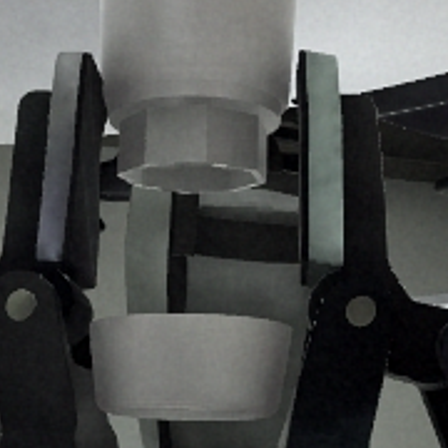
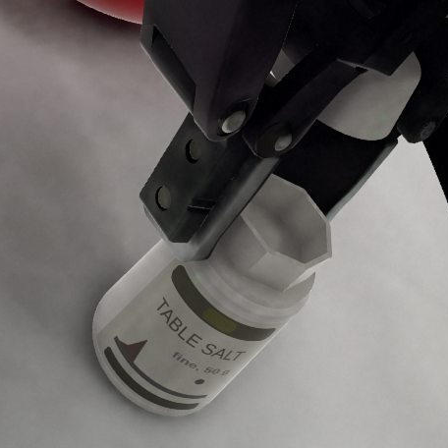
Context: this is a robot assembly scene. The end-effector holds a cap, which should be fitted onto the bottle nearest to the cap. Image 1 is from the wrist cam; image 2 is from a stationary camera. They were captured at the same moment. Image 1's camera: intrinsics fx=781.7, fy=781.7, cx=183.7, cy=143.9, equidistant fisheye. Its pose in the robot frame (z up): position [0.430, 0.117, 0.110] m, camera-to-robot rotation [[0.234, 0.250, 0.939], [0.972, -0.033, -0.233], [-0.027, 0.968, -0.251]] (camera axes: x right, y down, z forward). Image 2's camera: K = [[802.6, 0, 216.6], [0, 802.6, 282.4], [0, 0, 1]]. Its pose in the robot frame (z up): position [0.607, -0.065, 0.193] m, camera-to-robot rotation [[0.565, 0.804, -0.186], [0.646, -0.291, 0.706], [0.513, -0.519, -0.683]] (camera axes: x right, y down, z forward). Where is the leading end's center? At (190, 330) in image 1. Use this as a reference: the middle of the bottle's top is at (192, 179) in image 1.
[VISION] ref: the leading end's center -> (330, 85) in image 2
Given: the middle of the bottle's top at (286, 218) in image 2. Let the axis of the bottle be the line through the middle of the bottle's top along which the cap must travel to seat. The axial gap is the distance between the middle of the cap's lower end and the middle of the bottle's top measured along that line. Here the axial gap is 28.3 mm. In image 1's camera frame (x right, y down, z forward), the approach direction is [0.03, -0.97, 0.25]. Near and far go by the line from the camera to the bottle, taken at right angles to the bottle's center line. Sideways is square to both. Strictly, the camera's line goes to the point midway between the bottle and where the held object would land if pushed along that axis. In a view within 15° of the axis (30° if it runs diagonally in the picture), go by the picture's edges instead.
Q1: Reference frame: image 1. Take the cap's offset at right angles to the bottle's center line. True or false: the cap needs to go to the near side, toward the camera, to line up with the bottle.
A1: False
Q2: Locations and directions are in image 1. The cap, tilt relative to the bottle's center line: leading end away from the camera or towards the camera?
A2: Away
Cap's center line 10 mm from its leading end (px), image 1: (188, 391)
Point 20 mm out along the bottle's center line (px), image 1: (189, 286)
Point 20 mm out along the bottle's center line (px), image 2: (338, 166)
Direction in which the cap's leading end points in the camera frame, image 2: [-0.46, 0.62, 0.64]
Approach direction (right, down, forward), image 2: [-0.51, 0.52, 0.68]
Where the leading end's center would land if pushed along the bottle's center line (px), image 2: (259, 165)
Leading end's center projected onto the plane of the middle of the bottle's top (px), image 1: (194, 159)
